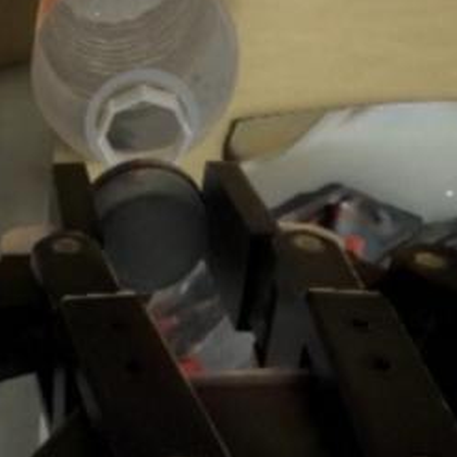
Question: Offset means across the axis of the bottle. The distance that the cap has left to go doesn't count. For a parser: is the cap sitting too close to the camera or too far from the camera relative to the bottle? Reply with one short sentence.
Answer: It is too far from the camera.
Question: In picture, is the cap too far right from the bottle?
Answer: No
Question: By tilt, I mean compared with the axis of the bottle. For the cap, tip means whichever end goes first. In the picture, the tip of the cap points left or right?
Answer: left
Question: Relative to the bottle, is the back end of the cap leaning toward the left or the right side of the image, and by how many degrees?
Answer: Toward the right side, 6 degrees
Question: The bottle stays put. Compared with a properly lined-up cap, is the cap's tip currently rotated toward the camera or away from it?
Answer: The tip is rotated 4° away from the camera.
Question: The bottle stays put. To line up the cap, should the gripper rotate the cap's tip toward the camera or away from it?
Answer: Rotate the tip 4° toward the camera.
